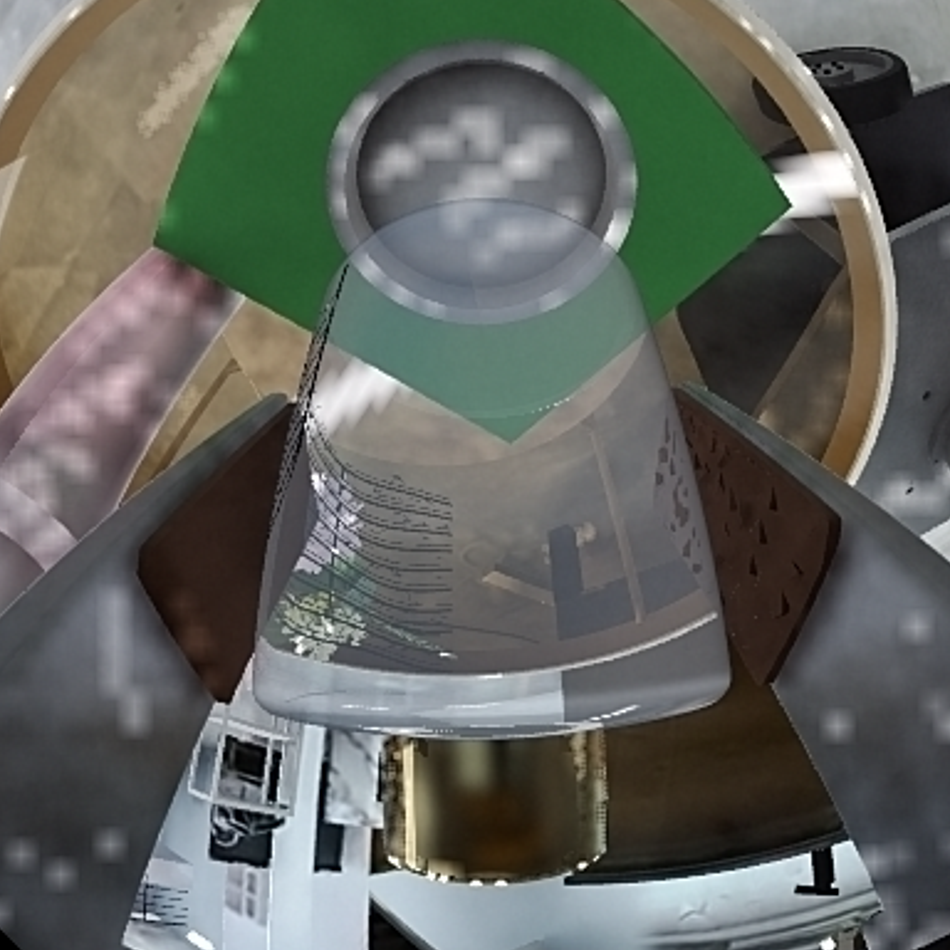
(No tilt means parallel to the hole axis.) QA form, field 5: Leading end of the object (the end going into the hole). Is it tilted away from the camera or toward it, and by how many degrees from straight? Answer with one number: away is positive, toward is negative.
-12°
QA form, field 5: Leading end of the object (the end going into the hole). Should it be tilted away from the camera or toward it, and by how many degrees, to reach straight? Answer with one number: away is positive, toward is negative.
12°
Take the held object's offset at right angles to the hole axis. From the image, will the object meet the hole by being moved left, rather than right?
Yes
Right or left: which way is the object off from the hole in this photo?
It's off to the right.
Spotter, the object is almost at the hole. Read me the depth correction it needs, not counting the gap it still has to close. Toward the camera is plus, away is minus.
+20.6 mm
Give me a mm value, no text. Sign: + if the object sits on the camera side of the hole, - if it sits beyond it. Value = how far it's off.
-20.6
